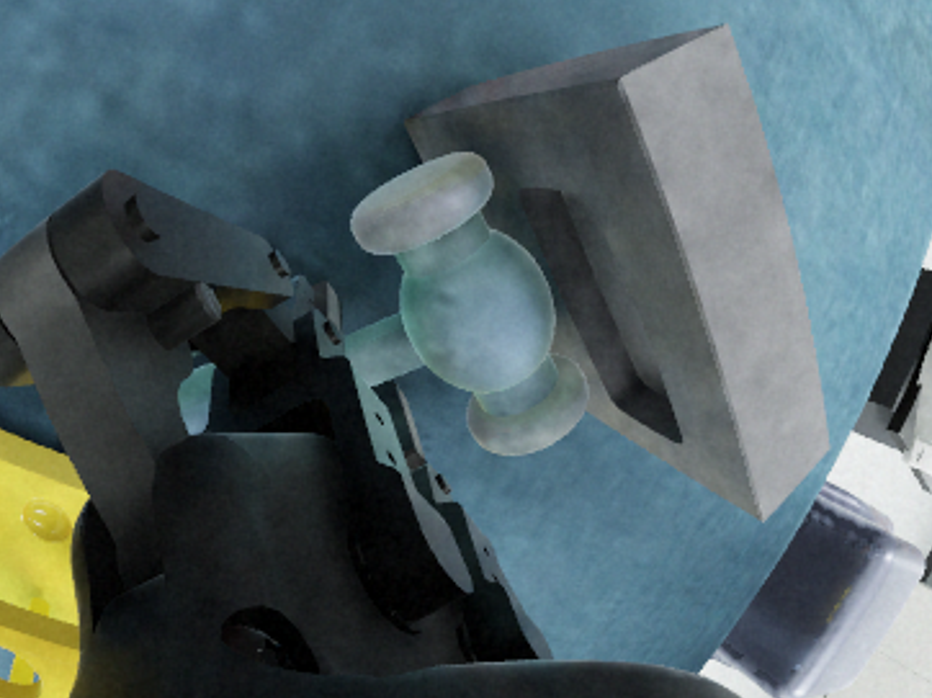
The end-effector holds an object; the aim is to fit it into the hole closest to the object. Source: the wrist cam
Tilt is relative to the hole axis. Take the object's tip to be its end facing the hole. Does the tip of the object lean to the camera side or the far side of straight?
It leans to the camera side, by 21°.
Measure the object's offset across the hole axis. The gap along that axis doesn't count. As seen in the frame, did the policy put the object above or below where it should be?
Above
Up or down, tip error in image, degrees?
Down 12°
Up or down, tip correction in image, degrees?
Up 12°
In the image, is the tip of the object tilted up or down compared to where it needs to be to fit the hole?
down
